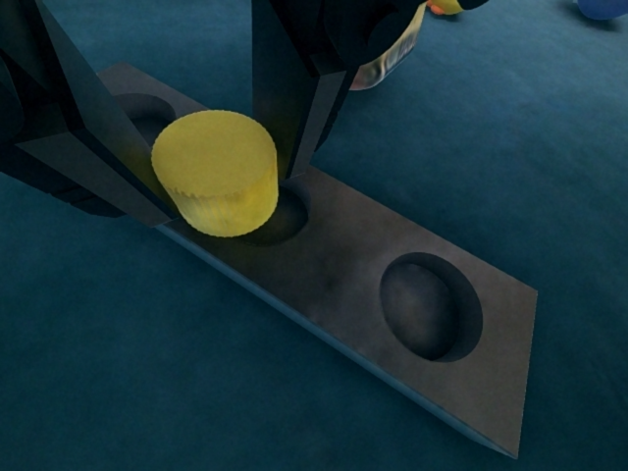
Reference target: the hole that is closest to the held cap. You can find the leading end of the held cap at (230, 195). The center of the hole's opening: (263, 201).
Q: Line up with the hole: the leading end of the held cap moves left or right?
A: Right

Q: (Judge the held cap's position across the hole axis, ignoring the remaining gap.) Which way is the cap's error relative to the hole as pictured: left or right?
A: Left

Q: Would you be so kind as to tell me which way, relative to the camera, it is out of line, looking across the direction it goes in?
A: Away from the camera

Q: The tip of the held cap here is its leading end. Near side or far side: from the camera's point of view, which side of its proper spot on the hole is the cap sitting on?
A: Far side

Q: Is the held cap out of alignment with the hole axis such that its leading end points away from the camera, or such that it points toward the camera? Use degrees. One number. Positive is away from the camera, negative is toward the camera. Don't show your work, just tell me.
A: 0
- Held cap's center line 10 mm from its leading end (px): (223, 174)
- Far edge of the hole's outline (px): (255, 165)
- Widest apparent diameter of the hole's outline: 98 px
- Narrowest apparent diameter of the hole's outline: 80 px
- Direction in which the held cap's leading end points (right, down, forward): [-0.12, 0.44, 0.89]
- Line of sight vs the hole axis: 35 degrees
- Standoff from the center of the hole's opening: 1 mm
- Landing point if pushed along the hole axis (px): (231, 197)
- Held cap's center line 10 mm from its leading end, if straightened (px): (223, 173)
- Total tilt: 0 degrees
